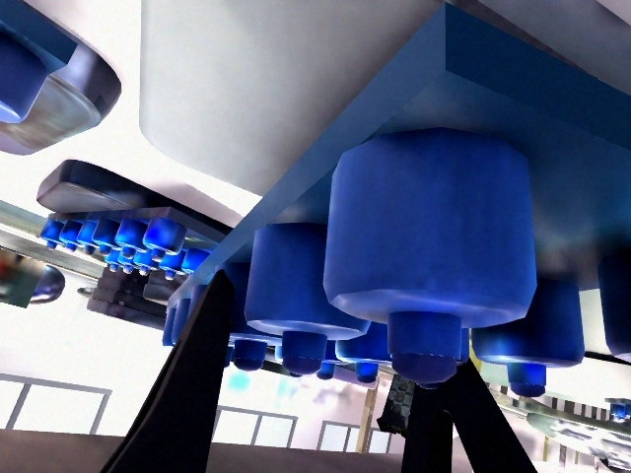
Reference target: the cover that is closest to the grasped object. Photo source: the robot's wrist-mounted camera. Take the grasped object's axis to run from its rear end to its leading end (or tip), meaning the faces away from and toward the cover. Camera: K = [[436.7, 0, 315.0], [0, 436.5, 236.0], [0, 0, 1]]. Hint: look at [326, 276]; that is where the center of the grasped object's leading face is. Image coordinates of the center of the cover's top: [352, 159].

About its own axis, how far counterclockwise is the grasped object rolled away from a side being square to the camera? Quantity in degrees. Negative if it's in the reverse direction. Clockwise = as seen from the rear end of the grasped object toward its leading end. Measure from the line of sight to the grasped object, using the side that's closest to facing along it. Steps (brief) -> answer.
Across its leading end, its midline runs from [209, 253] to [421, 294]
Square to the camera, that would run from [210, 266] to [443, 286]
So it's rolled about 25° clockwise
Final answer: -25
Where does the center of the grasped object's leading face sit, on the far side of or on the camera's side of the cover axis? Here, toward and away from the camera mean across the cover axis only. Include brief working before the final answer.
Leading end at [326, 276], cover at [352, 159]
Gap along the axis ≈ 31.9 mm
Pushed straight on, it lands at [353, 170]
Its miss has a component of 10.4 px away from the camera
Scale that way ≈ 1.62 px/mm
Offset = 10.4 / 1.62 = 6.4 mm
Final answer: far side
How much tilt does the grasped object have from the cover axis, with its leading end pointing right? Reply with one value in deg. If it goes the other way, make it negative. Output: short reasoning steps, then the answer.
Leading end at [326, 276]
20 mm back along its center line: [319, 353]
If it were straight, that would be at [306, 351]
The difference has a component of 13.4 px right
At about 3.96 px/mm, that's 13.4 / 3.96 = 3.4 mm
Its rear end leans asin(3.4 / 20) = 10° that way, so its leading end points left
Final answer: -10
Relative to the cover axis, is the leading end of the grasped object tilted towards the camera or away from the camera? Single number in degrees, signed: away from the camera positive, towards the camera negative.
2
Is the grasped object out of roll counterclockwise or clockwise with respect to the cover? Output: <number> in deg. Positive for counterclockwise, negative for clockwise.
-1
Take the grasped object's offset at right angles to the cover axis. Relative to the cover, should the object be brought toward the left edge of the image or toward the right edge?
It should be brought toward the left edge.
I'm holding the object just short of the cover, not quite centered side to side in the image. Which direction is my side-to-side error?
Rightward.
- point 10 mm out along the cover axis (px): [343, 192]
